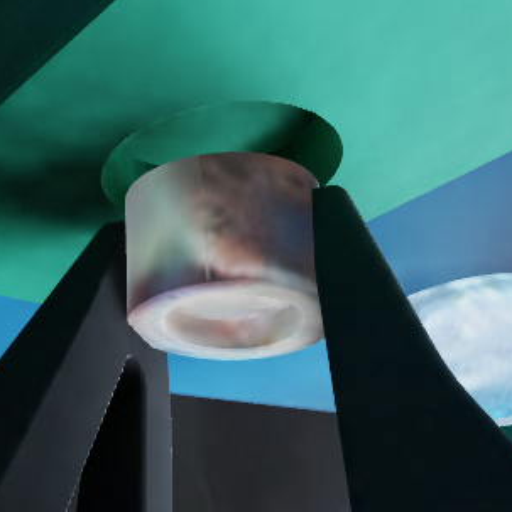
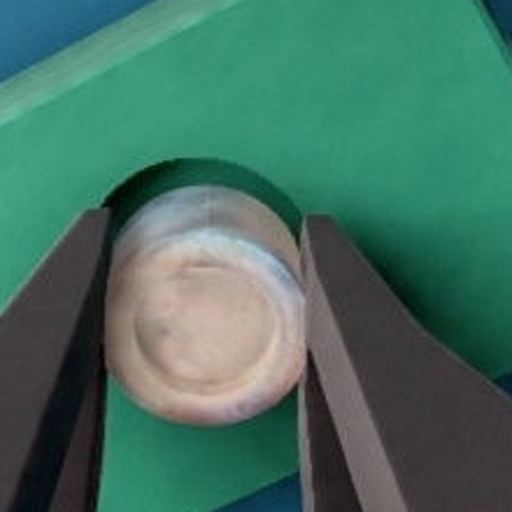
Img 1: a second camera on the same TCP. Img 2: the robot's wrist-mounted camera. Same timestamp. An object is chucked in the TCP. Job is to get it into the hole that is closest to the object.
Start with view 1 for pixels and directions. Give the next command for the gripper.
Tilt the object's rear end 5° right, pivoting on its leading end. Then slide it straight in.

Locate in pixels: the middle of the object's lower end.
(222, 201)

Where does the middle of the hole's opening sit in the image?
(221, 173)

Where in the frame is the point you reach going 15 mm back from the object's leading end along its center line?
(230, 327)

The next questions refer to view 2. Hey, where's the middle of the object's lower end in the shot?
(205, 276)

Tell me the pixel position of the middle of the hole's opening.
(202, 271)

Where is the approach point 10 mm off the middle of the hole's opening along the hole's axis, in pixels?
(195, 310)

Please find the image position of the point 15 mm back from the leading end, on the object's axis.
(206, 339)

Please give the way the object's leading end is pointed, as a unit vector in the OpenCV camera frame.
[-0.03, -0.21, 0.98]

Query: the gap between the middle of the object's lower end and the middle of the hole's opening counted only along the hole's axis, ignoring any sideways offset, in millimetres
3 mm

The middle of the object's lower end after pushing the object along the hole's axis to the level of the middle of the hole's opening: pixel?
(207, 265)

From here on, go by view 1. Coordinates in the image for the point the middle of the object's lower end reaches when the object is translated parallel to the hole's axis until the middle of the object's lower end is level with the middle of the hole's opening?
(218, 178)

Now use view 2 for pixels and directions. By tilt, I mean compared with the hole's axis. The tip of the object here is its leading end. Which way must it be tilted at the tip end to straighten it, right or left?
right

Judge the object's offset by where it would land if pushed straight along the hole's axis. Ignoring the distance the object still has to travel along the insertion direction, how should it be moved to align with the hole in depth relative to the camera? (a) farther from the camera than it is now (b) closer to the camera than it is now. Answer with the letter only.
a
